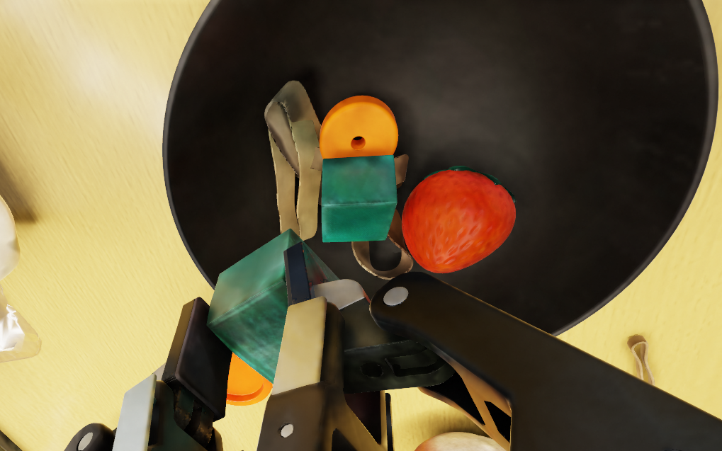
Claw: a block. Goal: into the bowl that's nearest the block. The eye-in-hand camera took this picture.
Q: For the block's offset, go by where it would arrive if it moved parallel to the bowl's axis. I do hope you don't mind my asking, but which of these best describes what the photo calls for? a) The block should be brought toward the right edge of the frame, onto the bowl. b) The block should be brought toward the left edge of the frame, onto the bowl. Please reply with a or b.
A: a
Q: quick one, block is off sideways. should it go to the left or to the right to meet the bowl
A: to the right
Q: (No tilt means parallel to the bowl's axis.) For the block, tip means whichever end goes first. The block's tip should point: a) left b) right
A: b
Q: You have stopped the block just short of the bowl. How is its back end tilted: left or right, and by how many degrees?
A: Right, 7°
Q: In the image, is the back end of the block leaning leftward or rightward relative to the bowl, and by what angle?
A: Rightward, 7°
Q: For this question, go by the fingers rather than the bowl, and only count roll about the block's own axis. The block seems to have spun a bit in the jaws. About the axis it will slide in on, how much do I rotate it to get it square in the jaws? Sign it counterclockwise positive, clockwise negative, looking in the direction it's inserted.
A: -9°
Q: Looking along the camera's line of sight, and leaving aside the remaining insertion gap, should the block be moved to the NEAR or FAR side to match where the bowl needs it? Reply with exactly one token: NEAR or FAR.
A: NEAR
